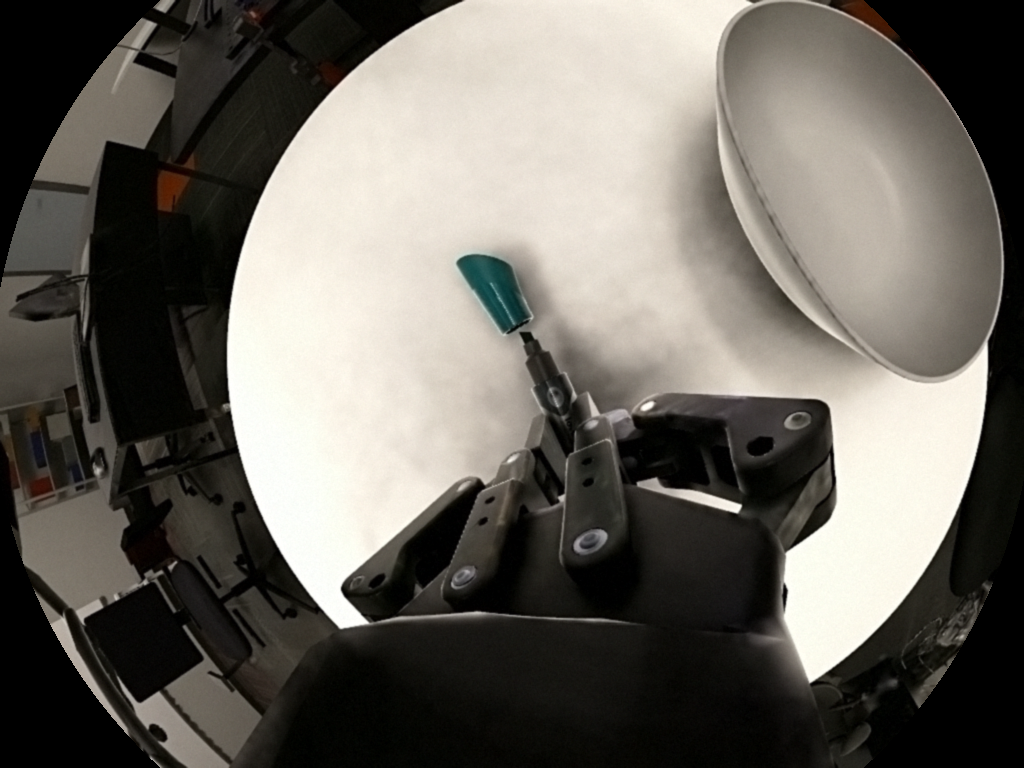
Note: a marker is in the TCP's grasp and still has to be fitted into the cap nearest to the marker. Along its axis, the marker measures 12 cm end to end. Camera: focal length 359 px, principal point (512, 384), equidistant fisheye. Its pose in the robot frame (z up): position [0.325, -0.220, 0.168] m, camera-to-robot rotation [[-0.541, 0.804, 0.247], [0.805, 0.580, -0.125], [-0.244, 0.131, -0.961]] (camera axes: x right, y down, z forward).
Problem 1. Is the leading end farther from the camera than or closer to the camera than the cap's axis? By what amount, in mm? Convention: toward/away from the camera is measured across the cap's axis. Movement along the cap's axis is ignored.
Can't tell exactly from this view: probably between 19 mm closer and 2 mm closer. I'd look again from closer, or from another side.
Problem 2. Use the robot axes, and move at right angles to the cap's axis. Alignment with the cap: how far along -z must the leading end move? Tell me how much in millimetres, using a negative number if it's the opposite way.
5
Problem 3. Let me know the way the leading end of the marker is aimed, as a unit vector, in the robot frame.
[-0.48, -0.87, -0.10]
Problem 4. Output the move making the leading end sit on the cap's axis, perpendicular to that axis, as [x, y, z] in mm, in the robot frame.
[1.2, -0.7, -4.5]
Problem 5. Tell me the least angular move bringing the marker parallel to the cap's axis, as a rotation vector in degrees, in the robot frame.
[-6, 3, 4]
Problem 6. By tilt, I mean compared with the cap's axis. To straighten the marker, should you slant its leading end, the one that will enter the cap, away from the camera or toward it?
toward
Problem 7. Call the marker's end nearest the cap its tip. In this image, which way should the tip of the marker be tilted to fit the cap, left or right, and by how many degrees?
Left, 5 degrees
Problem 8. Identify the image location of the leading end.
(522, 331)
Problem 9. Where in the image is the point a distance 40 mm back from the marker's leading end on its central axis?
(562, 414)
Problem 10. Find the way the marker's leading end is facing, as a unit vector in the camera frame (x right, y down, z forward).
[-0.42, -0.90, 0.08]
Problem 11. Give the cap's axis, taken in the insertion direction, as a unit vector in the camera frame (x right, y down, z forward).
[-0.51, -0.86, -0.01]
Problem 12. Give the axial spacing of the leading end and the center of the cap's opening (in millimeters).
3 mm
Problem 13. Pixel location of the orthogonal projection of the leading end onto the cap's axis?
(521, 332)
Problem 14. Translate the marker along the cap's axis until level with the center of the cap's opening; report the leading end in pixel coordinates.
(518, 324)
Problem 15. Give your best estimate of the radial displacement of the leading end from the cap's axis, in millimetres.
5 mm
